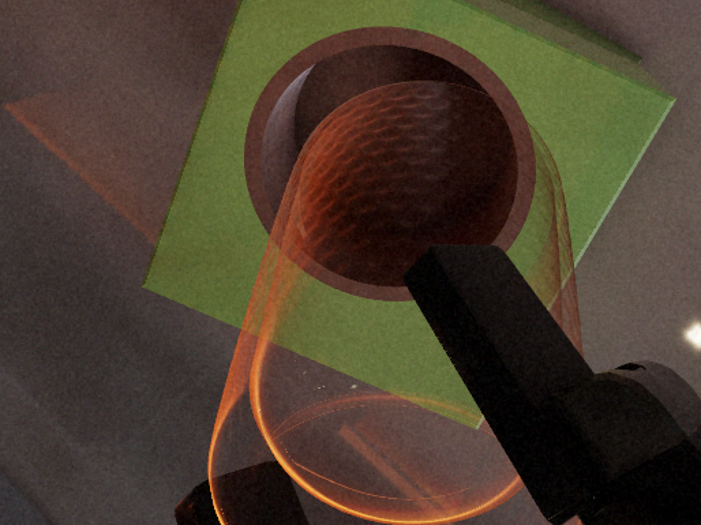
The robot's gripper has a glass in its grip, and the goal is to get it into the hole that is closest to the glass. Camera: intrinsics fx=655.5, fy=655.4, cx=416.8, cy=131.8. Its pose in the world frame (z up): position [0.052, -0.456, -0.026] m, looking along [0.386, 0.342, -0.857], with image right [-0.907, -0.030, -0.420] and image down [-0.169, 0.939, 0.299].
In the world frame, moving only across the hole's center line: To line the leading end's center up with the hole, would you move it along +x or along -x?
+x
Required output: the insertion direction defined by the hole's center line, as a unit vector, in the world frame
[0.34, 0.03, -0.94]
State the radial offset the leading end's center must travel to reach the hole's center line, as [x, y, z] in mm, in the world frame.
[12.0, -5.1, 4.1]
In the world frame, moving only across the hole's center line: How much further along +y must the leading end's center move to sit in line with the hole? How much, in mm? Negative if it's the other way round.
-5.1
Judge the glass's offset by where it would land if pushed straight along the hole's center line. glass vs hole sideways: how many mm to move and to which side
13.5 mm, left
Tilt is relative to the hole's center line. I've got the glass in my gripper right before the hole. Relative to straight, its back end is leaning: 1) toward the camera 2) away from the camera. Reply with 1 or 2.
2
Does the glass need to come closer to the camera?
Yes.
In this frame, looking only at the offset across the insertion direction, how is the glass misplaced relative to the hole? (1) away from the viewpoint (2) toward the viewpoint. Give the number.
1
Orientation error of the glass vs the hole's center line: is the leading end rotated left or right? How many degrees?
3° left
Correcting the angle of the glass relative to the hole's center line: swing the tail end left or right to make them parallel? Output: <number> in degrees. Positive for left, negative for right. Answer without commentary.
3
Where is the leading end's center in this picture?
(425, 207)
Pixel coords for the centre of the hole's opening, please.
(387, 173)
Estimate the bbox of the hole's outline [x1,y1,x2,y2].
[261, 45, 517, 286]
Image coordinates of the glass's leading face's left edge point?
(293, 175)
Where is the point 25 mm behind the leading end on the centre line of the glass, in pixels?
(420, 257)
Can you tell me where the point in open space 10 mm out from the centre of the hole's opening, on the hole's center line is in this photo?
(382, 186)
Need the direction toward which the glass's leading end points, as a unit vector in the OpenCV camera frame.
[0.06, -0.40, 0.91]
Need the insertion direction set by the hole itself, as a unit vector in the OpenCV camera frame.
[0.09, -0.31, 0.95]
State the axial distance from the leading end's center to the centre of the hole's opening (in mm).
11.6
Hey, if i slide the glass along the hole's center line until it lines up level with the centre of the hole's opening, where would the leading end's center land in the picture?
(428, 191)
